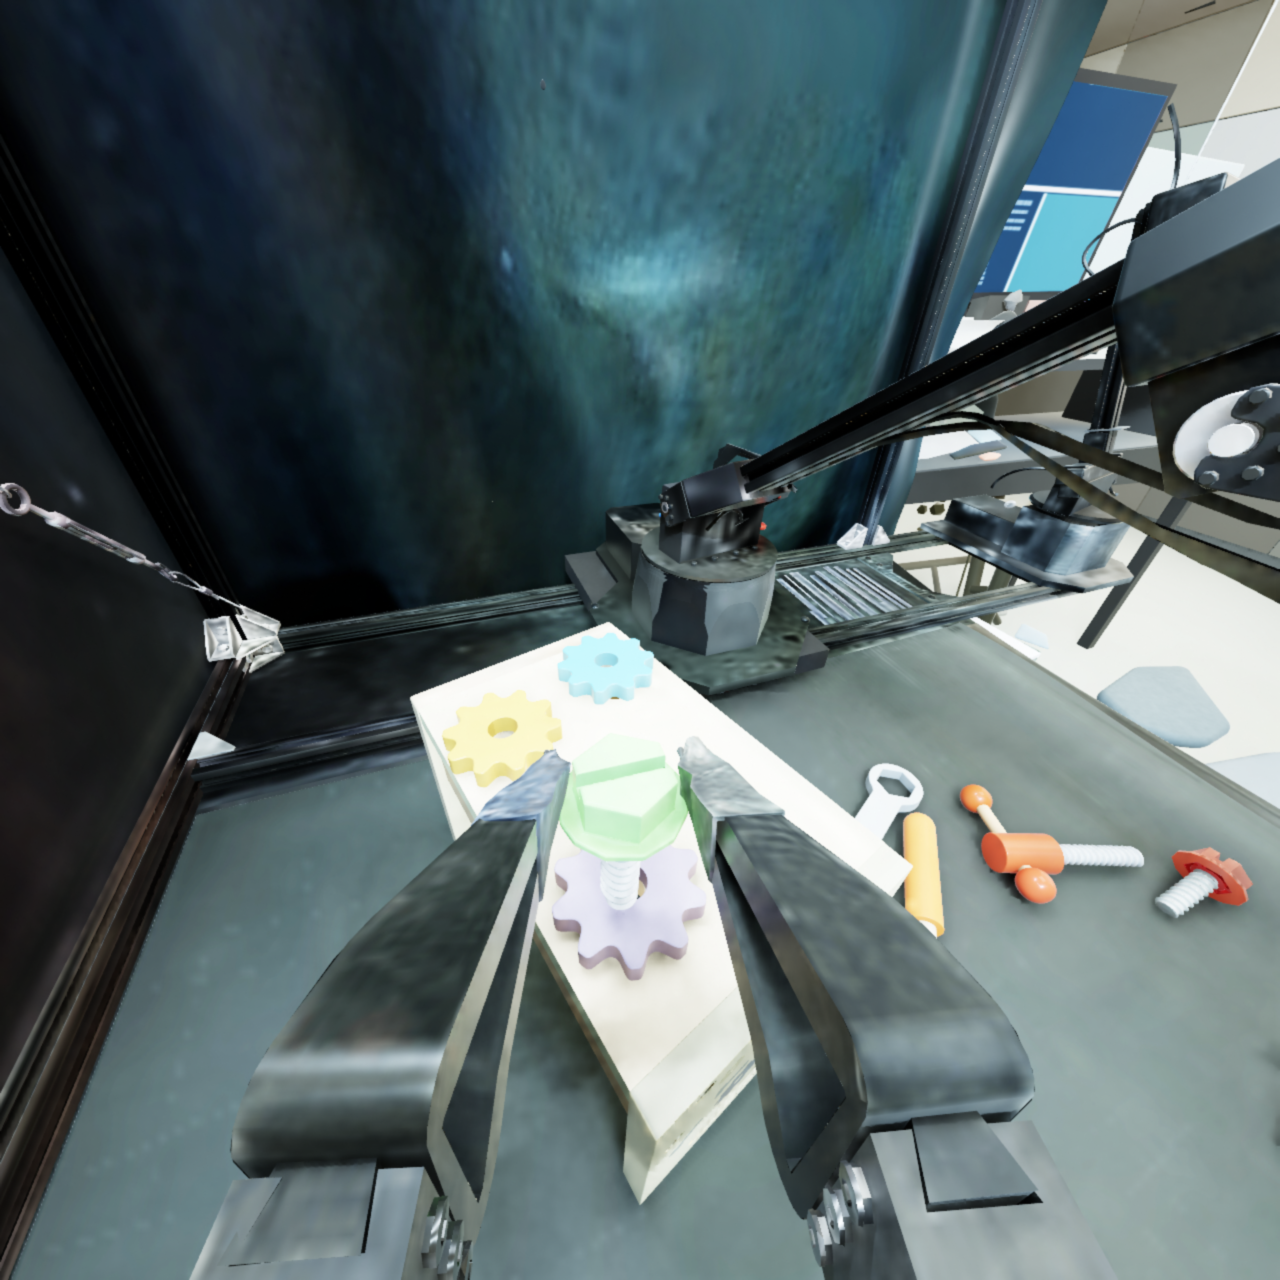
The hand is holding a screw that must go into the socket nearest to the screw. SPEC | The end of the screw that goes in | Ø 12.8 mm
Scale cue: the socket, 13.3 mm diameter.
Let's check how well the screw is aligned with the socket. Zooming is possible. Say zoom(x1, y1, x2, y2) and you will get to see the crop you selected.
zoom(510, 780, 750, 1020)
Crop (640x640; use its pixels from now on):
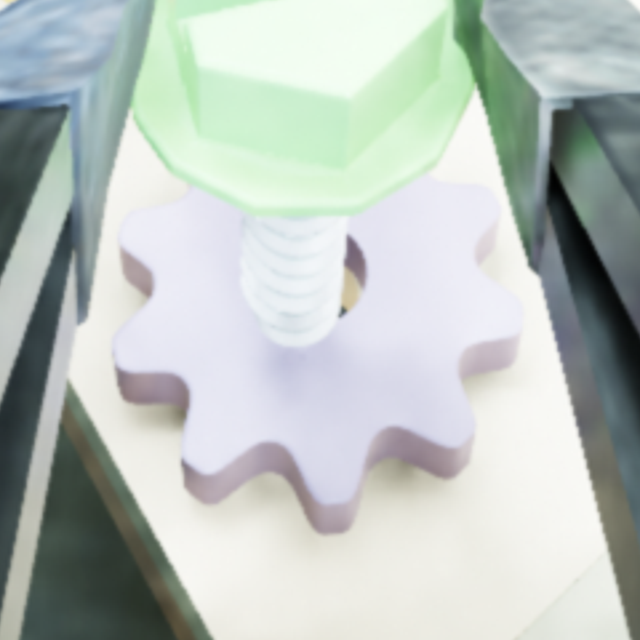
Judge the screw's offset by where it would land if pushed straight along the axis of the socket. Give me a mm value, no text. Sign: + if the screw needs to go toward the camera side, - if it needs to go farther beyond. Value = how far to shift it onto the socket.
-8.9
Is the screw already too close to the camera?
Yes
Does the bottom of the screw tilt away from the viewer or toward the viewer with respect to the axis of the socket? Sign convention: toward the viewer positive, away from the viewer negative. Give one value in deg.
-0.3
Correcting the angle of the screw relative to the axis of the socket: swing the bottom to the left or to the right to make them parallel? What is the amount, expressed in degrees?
right, 1.3°
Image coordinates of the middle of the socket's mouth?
[315, 271]
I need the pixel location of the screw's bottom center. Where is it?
[295, 302]
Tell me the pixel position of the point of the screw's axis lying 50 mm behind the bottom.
[308, 40]
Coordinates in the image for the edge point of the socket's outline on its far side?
[315, 222]
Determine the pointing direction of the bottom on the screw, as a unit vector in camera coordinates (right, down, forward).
[-0.05, 0.81, 0.58]
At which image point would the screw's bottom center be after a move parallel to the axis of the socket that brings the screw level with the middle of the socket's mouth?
[295, 340]
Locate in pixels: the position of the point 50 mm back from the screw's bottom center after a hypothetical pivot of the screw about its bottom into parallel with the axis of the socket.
[297, 38]
